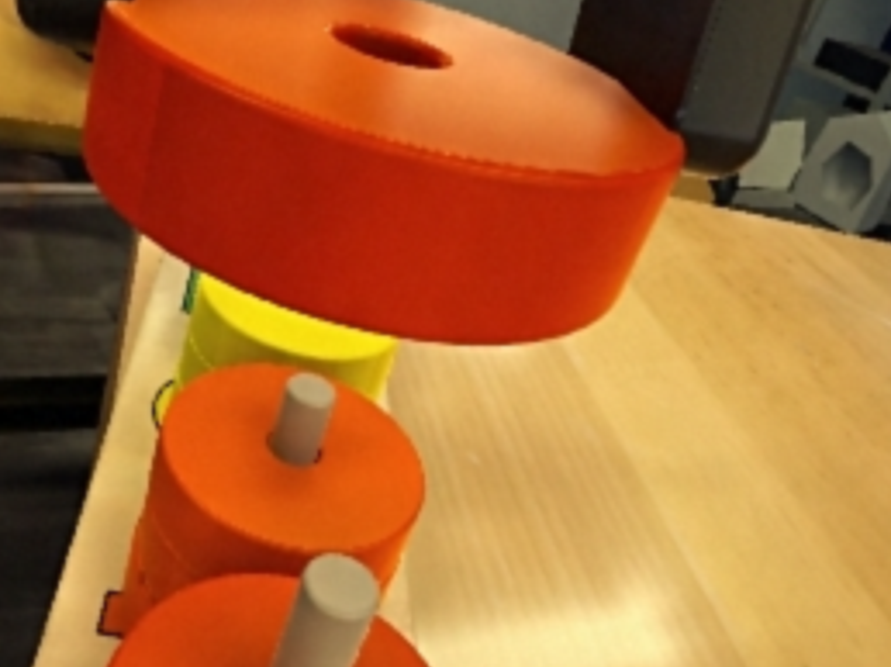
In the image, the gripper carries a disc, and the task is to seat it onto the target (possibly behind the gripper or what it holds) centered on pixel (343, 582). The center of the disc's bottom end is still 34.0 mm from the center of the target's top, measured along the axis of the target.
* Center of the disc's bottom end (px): [354, 190]
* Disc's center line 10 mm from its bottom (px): [396, 50]
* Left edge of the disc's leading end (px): [108, 109]
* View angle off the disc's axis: 68 degrees
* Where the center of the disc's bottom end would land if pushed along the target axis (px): [245, 541]
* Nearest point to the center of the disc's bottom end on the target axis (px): [479, 234]

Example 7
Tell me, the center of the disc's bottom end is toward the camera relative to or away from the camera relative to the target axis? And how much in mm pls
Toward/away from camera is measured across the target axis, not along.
Away, 0.3 mm

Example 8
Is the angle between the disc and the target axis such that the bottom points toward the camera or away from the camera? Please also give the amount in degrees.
0 degrees

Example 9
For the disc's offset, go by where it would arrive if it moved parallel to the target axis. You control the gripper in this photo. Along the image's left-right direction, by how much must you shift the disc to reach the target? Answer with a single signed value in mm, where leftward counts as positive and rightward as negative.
-8.9 mm

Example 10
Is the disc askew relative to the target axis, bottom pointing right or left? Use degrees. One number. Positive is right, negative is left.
0
